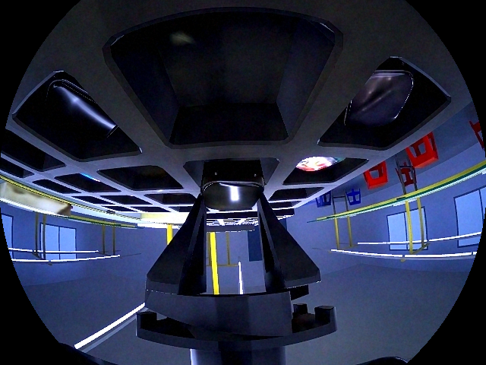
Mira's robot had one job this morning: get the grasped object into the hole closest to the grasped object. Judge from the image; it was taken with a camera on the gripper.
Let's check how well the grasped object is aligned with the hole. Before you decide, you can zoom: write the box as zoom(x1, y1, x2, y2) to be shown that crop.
zoom(150, 100, 310, 260)
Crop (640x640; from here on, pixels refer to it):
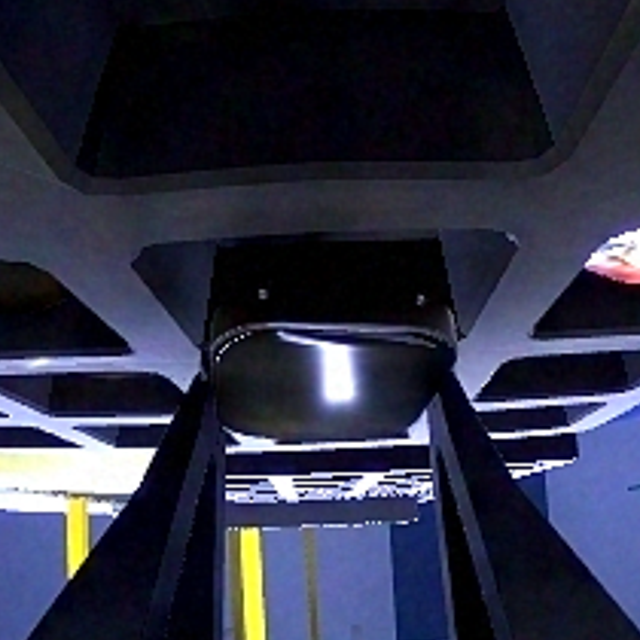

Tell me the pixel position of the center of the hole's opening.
[327, 305]

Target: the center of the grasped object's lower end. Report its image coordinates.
[324, 339]

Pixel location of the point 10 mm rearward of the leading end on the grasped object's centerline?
[326, 388]

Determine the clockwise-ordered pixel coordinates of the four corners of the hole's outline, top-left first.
[117, 245], [529, 227], [460, 343], [202, 355]

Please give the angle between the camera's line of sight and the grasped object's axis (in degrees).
63°

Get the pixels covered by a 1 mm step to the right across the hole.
5.3

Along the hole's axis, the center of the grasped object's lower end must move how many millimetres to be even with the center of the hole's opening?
7 mm

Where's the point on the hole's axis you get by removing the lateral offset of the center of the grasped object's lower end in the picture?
[329, 338]

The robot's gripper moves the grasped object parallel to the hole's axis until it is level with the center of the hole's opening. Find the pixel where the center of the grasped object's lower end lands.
[323, 305]

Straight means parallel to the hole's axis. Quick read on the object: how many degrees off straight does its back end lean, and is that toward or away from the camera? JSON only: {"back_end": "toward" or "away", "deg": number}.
{"back_end": "toward", "deg": 11}

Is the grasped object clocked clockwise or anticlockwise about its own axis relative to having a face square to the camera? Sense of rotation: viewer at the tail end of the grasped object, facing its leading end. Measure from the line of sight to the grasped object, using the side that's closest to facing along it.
clockwise

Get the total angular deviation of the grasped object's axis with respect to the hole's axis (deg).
11°
